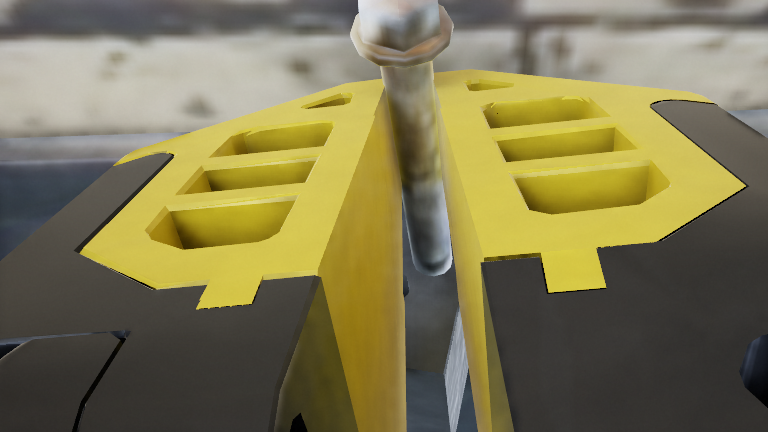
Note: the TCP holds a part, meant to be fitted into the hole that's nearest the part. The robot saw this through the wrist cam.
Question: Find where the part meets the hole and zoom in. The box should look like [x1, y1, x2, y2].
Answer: [280, 120, 520, 360]
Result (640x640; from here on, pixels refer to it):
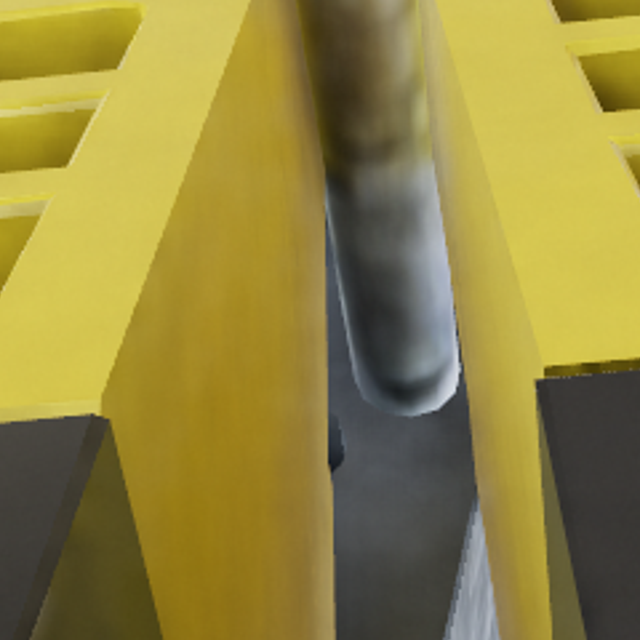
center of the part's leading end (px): [406, 374]
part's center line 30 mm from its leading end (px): [361, 33]
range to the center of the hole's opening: 14.9 cm
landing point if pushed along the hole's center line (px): [415, 458]
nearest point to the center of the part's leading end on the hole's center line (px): [277, 359]
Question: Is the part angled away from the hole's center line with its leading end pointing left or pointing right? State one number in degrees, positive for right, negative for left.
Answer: +1
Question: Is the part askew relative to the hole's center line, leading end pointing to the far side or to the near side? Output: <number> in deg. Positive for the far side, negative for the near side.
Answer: 0
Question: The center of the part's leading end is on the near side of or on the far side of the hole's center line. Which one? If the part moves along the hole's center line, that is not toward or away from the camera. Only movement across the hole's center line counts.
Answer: near side
